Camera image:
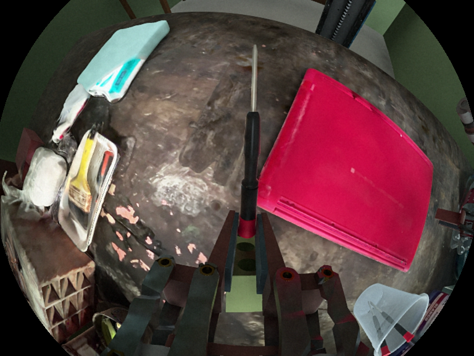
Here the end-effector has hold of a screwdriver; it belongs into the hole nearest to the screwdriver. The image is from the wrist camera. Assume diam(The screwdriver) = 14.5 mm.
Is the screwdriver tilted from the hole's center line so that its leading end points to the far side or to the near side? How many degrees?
far side, 18°

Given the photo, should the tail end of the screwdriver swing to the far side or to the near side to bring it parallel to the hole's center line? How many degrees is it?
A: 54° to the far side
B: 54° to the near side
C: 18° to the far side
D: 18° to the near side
C

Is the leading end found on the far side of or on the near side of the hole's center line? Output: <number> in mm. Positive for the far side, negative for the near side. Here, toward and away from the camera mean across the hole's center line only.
-7.7

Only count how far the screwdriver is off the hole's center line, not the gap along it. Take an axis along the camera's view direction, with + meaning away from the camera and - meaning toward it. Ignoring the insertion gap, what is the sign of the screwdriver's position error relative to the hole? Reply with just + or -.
-
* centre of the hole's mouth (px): (245, 246)
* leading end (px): (246, 232)
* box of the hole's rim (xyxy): [235, 242, 254, 251]
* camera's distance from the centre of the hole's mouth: 14.3 cm
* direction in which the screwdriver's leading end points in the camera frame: [-0.02, 0.91, 0.42]
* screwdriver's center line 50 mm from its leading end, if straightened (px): (251, 165)
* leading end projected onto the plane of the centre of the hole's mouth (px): (245, 251)
